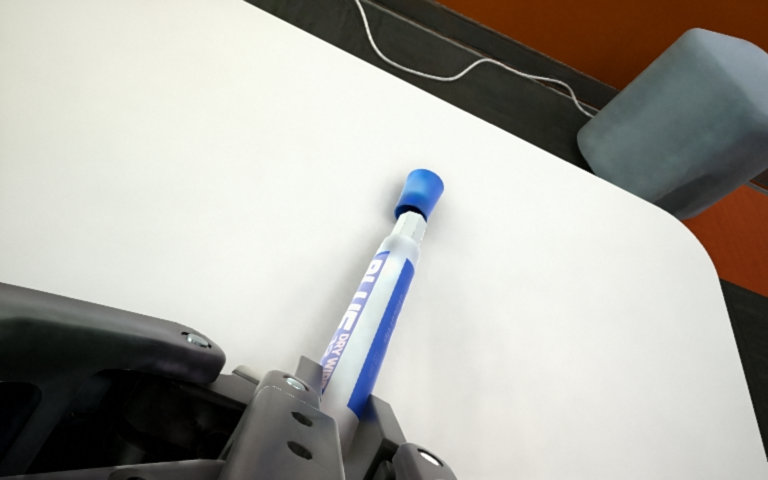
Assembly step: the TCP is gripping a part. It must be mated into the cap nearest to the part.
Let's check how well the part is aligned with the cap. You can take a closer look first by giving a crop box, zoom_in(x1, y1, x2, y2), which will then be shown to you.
zoom_in(350, 150, 510, 310)
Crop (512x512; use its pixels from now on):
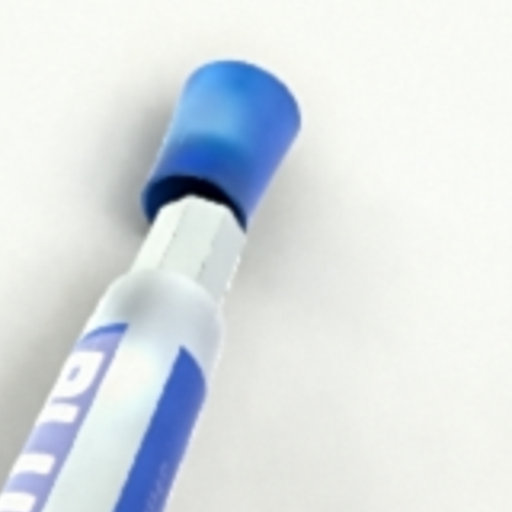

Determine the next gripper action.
Tilt the part's back end 11° away from the viewer, pivoting on its leading end. Move the part 2.2 mm to the left and 6.2 mm away from the viewer. Then push it straight in.

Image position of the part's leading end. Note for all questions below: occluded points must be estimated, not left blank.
x=199, y=236

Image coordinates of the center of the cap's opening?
x=193, y=212

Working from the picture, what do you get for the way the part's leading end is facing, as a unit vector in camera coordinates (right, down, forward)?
[0.29, -0.58, 0.76]

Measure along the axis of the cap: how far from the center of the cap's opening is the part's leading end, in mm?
9.2 mm

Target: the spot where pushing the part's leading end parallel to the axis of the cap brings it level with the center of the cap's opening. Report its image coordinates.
x=220, y=191

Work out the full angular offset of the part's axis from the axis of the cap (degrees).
11°
